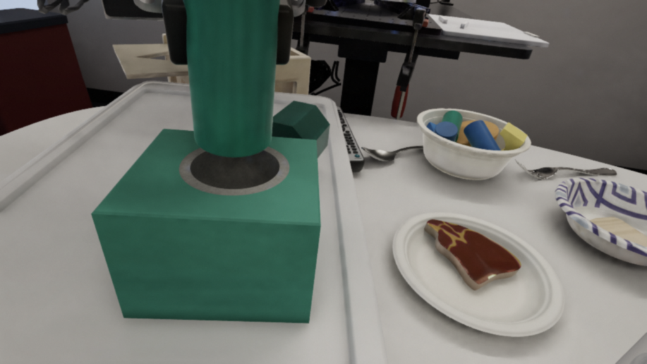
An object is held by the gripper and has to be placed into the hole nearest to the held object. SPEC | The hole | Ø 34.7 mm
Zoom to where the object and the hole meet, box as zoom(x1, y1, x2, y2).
zoom(80, 0, 380, 300)
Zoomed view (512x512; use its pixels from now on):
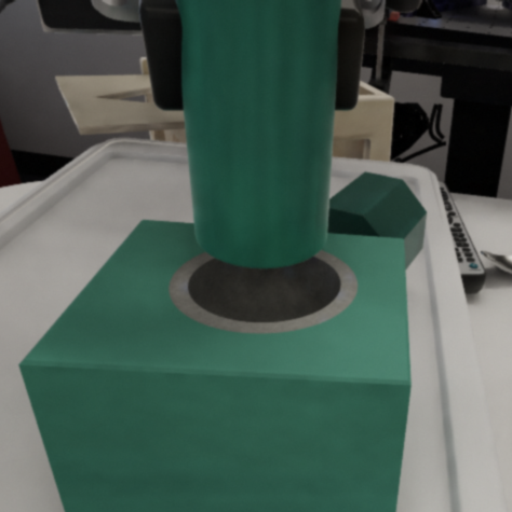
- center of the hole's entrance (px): (266, 281)
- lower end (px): (262, 234)
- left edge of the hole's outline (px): (188, 283)
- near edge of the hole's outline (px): (268, 322)
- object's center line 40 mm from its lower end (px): (259, 52)
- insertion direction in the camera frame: [-0.10, 0.84, 0.53]
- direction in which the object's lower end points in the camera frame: [-0.14, 0.79, 0.60]
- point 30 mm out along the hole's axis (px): (261, 157)
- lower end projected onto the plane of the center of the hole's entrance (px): (264, 275)
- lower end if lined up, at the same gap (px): (264, 240)
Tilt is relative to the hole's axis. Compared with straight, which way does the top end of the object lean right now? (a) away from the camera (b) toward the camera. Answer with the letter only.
b
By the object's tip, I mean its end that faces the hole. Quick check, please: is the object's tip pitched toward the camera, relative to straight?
No
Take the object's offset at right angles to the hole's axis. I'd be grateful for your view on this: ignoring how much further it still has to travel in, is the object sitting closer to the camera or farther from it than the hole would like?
farther
